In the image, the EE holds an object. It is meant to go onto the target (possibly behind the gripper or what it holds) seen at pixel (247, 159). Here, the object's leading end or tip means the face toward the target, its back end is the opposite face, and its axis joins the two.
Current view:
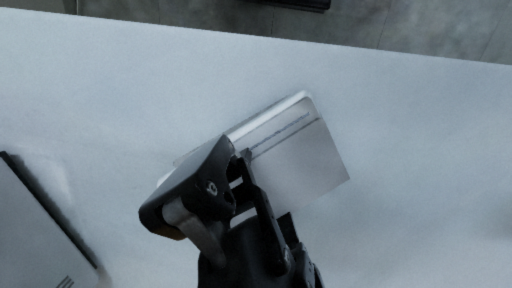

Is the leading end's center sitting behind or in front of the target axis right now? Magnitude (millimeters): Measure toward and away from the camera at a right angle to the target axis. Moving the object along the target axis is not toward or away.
in front, 1.9 mm
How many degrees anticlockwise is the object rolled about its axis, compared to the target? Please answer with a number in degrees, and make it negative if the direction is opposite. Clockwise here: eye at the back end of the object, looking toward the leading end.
1
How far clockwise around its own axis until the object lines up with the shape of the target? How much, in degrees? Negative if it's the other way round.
1
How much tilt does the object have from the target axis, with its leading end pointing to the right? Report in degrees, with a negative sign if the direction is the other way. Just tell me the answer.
-6
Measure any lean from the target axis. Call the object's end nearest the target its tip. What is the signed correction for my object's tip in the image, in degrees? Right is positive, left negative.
6°
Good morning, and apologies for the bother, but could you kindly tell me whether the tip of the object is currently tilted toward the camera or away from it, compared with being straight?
Away
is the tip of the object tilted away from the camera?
yes
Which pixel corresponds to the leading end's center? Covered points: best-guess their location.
x=254, y=173
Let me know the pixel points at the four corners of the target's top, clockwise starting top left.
x=170, y=162, x=293, y=91, x=324, y=156, x=211, y=211
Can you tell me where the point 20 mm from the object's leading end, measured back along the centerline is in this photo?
x=256, y=182
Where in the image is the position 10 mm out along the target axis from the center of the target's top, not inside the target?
x=246, y=163
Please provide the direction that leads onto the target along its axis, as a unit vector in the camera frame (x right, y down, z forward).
[0.00, -0.35, 0.94]
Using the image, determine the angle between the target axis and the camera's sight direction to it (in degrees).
26 deg
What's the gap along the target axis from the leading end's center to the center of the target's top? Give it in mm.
Hard to tell from this far: about 27 to 50 mm. A closer look would help.
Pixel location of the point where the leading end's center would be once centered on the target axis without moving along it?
x=245, y=174
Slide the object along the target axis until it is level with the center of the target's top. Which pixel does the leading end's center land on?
x=254, y=158
